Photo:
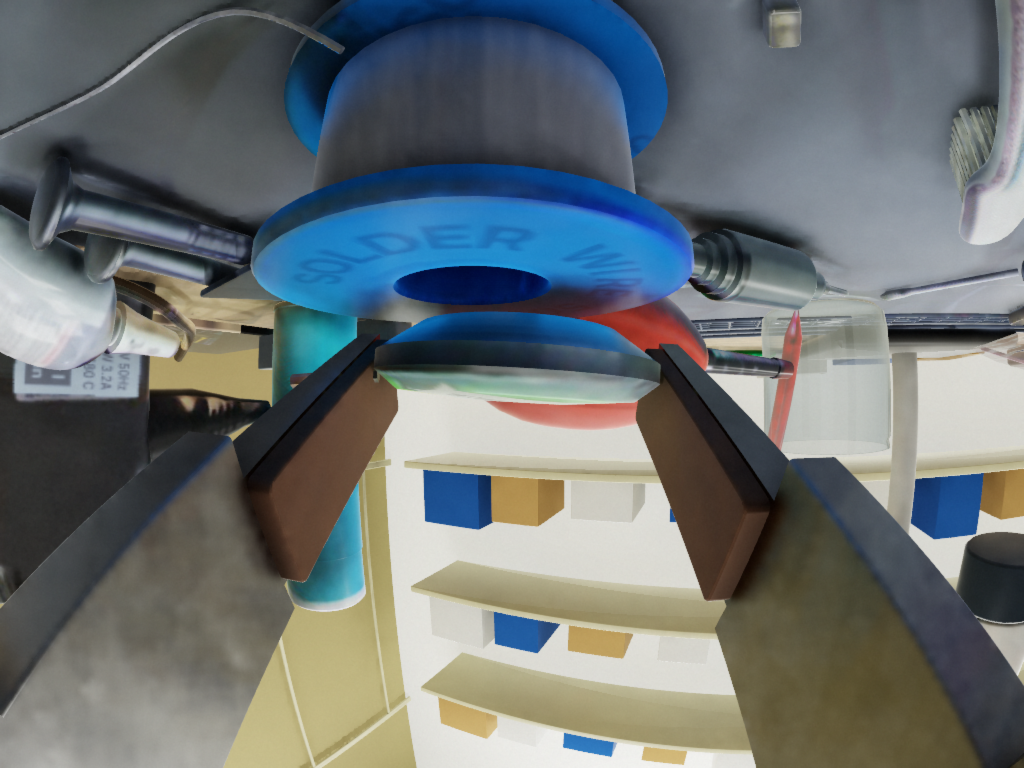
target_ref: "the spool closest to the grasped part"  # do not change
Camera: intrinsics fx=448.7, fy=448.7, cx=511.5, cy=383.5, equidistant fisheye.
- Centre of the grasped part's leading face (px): (519, 332)
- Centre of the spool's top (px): (472, 288)
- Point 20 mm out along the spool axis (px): (473, 441)
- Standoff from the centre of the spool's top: 3.0 mm
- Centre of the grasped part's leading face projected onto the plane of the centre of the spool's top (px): (519, 314)

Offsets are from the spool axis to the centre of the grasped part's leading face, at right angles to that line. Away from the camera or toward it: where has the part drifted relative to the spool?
Away from it

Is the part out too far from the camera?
Yes

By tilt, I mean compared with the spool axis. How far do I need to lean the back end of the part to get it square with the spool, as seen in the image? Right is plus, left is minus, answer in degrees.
4°

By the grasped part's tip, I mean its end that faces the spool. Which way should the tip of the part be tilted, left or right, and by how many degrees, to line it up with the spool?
Left, 4 degrees

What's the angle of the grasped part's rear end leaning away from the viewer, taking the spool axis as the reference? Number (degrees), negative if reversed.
0

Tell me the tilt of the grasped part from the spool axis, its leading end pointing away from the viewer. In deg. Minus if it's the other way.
0
